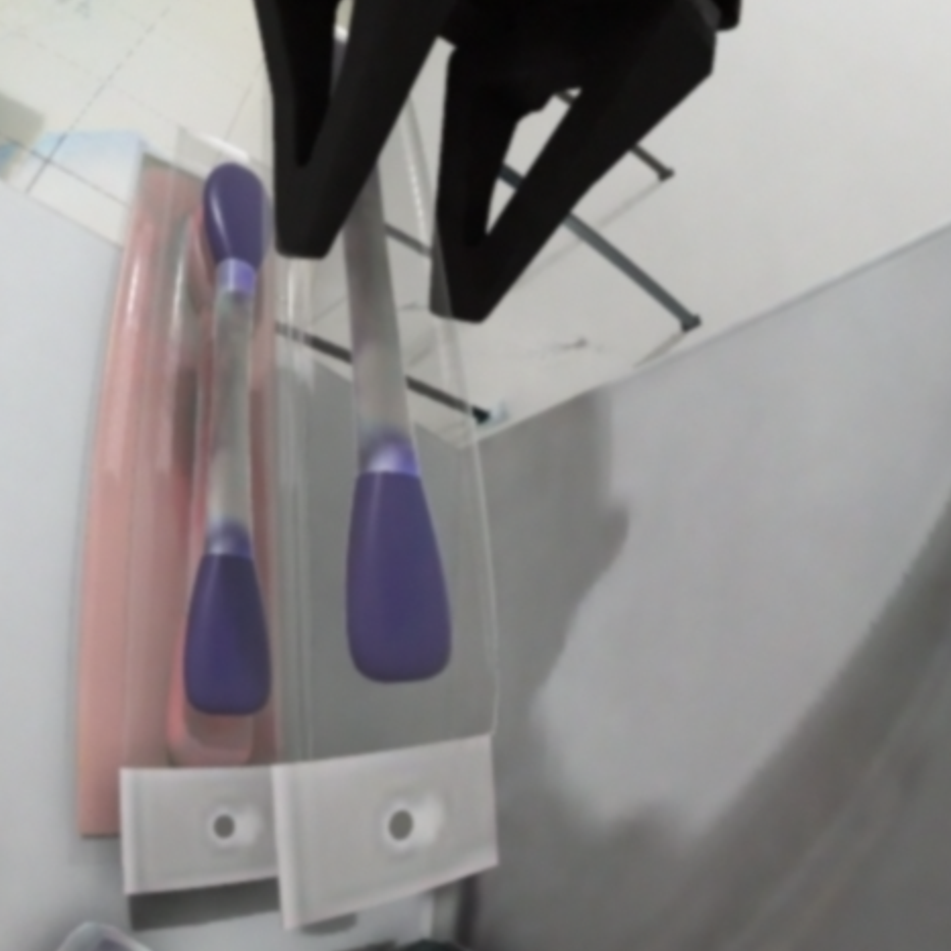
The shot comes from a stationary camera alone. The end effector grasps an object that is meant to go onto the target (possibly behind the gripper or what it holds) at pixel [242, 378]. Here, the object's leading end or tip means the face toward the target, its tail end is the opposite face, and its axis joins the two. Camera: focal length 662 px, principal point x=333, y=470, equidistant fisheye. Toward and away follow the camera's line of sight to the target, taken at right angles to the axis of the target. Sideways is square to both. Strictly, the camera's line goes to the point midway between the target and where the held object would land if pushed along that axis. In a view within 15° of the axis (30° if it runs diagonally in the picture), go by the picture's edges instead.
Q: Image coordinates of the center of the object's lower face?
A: x=358, y=346
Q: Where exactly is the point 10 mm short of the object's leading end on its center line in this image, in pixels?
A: x=392, y=322
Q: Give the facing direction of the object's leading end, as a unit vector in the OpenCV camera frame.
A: [-0.57, 0.30, 0.77]
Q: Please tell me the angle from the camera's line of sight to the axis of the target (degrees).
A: 43 degrees
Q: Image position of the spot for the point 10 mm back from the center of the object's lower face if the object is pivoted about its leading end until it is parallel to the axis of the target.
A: x=395, y=321
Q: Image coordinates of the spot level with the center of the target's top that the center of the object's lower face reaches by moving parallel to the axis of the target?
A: x=248, y=421
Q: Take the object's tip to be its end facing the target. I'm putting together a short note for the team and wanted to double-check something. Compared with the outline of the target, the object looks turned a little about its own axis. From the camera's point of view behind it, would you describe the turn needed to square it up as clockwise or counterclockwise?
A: Clockwise
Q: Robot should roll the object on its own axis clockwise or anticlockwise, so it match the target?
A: clockwise
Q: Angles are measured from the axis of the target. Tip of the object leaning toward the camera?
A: No
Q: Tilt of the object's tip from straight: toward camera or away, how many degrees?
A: Away, 5°
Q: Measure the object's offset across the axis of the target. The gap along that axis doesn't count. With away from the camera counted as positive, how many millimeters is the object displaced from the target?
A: -6.2 mm
